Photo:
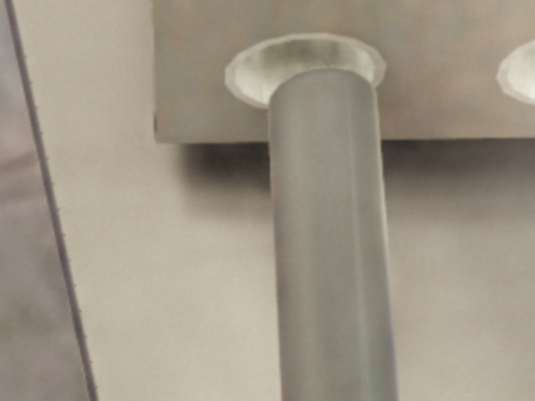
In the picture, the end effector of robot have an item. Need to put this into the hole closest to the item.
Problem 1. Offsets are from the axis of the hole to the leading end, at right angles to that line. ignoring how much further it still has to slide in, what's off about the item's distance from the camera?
it's too far

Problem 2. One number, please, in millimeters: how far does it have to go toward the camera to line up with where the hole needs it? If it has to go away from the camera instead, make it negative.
+1.6 mm

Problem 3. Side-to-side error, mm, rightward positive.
1.7 mm

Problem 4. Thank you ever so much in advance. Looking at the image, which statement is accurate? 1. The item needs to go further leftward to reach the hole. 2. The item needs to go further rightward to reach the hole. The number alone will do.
1
